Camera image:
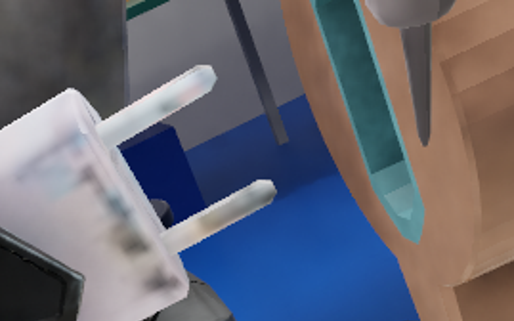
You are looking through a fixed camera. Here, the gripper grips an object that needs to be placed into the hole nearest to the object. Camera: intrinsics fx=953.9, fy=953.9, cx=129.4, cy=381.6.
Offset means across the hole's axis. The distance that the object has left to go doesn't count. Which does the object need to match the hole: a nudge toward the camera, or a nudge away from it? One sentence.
It needs a nudge toward the camera.

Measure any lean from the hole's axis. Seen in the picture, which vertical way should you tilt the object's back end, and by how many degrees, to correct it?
Up, 4°

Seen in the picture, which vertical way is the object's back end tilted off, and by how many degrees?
Down, 4°

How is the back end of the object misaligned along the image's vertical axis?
Tilted down

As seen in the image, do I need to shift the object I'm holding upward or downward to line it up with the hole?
downward

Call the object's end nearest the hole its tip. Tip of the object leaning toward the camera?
Yes
